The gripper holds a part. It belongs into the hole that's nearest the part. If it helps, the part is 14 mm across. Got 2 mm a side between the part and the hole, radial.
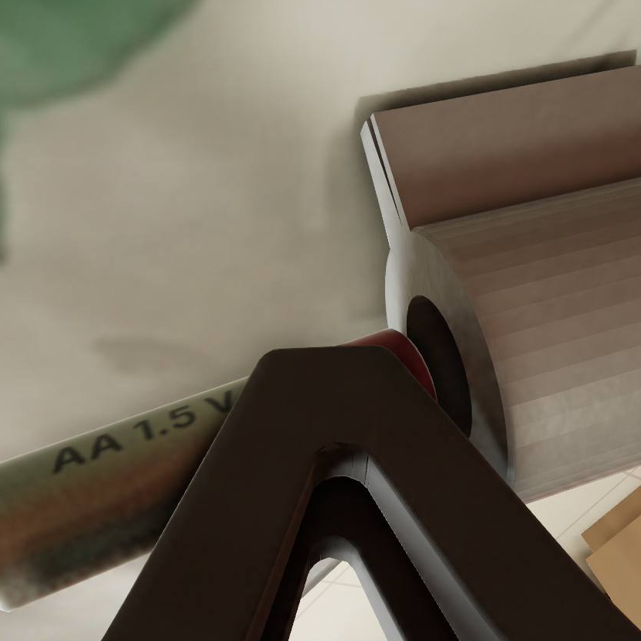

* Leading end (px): (418, 377)
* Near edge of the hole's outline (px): (463, 363)
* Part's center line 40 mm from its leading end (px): (86, 504)
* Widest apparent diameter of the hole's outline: 158 px
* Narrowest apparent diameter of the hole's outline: 50 px
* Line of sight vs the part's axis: 67°
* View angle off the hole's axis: 71°
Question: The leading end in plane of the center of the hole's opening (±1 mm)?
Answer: Yes
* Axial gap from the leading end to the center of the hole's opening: 0.6 mm
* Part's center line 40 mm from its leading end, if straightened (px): (83, 470)
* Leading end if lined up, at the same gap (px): (431, 371)
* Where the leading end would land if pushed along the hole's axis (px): (423, 376)
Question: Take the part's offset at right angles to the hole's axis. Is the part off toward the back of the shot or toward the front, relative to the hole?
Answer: Toward the back
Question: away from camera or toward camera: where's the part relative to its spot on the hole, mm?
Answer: away from camera, 5.6 mm
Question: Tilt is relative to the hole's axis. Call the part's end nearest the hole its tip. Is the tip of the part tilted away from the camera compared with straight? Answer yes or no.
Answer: yes
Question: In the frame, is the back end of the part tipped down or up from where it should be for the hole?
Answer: down
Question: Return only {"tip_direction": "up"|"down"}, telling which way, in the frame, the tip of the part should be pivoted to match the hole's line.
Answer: {"tip_direction": "down"}
